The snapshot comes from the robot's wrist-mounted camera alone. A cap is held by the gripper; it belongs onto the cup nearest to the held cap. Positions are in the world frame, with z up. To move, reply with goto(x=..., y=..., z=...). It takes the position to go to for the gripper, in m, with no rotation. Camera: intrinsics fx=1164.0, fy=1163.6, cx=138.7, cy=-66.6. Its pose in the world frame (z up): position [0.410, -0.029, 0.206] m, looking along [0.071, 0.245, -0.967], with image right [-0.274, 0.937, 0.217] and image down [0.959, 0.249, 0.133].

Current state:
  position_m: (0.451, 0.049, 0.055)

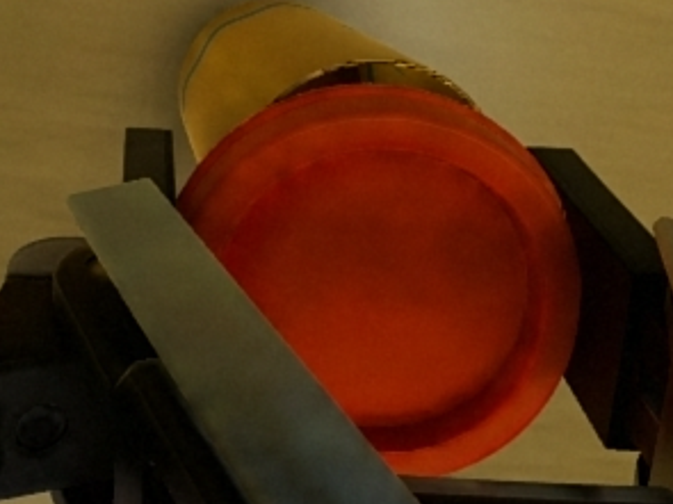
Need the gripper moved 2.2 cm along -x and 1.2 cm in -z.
goto(x=0.429, y=0.049, z=0.043)
